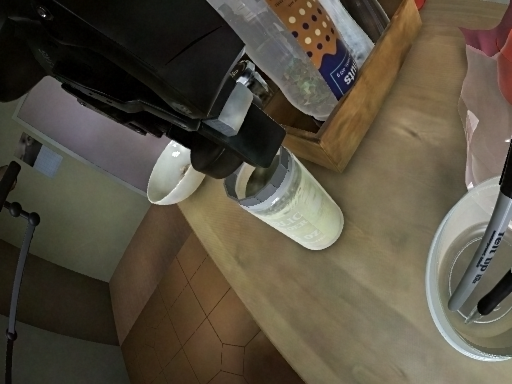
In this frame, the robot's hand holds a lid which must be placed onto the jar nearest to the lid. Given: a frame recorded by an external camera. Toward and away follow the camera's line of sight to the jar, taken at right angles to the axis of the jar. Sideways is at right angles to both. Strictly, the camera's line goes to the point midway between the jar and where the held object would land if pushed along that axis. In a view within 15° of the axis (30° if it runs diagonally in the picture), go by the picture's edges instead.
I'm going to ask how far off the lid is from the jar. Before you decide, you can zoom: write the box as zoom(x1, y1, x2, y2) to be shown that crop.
zoom(170, 40, 330, 200)
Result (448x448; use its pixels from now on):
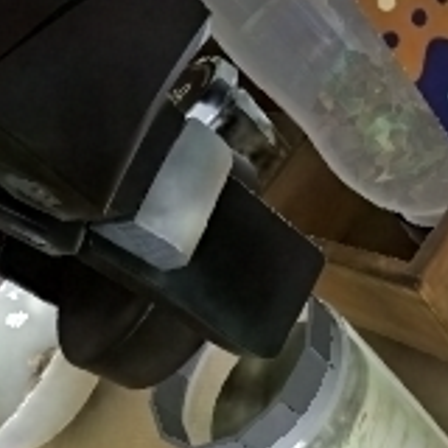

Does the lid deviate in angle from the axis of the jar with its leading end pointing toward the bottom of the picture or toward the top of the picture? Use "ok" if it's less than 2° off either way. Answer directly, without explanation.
up

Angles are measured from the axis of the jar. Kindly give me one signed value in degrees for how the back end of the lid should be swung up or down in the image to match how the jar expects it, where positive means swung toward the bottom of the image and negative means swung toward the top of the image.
-10.4°

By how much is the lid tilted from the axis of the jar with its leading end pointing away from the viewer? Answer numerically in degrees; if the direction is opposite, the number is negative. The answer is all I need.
-2.6

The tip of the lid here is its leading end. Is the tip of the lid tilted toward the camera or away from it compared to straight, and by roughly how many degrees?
Toward the camera, 2.6°

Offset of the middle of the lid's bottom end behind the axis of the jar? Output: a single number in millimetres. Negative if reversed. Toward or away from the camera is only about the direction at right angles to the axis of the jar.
-0.3

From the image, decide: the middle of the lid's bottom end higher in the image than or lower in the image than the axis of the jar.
higher

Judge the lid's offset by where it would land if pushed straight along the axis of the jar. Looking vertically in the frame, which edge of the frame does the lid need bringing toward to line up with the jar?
The bottom edge
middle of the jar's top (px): x=224, y=354
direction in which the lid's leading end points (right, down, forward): [0.75, 0.30, 0.59]
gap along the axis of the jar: 23.0 mm
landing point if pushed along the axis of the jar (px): x=247, y=327
